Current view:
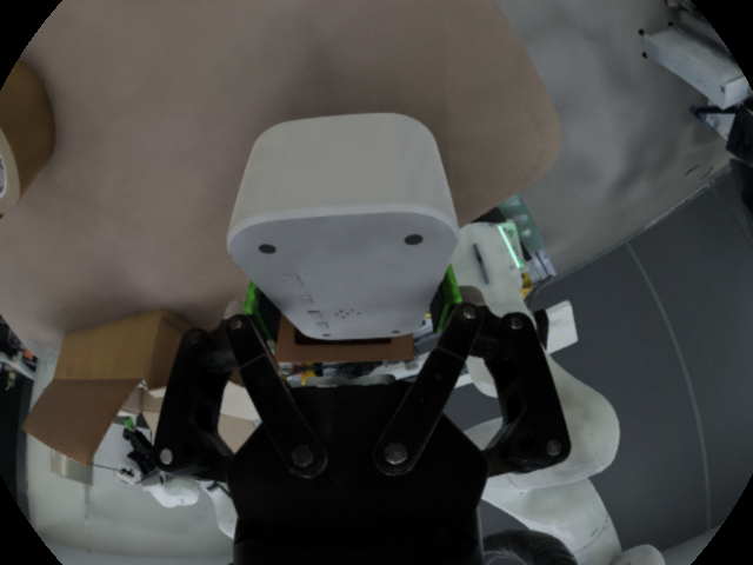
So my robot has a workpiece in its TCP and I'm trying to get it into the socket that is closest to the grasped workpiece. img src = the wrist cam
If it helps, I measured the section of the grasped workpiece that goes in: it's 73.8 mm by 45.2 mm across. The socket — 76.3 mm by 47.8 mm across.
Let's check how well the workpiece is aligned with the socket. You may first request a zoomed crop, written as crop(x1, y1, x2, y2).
crop(280, 80, 640, 440)
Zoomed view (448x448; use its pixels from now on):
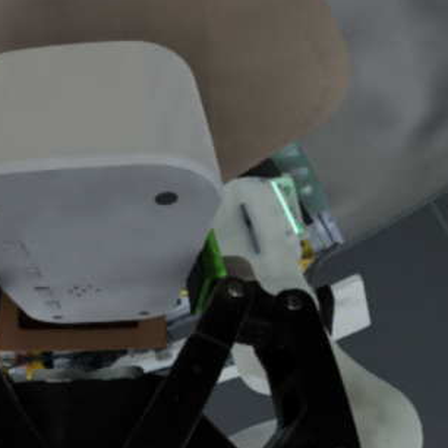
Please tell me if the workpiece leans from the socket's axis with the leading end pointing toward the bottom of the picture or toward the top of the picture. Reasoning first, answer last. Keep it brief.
Leading end at (100, 283)
50 mm back along its center line: (93, 245)
If it were straight, that would be at (130, 266)
The difference has a component of 19.8 px toward the top of the picture
At about 2.24 px/mm, that's 19.8 / 2.24 = 8.8 mm
Its back end leans asin(8.8 / 50) = 10° that way, so its leading end points toward the bottom of the picture
So: down
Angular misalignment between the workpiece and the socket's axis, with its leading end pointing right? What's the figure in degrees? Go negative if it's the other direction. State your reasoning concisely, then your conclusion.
Leading end at (100, 283)
50 mm back along its center line: (93, 245)
If it were straight, that would be at (130, 266)
The difference has a component of 34.2 px left
At about 2.21 px/mm, that's 34.2 / 2.21 = 15.5 mm
Its back end leans asin(15.5 / 50) = 18° that way, so its leading end points right
So: 18
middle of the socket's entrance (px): (79, 290)
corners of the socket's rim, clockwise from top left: (19, 250), (136, 255), (139, 328), (18, 329)
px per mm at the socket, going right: 1.6
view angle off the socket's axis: 14 degrees
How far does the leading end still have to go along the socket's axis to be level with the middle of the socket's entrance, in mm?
Hard to tell when looking along the axis: about 15 to 38 mm. A look from the side would help.
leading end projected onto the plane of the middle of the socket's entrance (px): (91, 289)
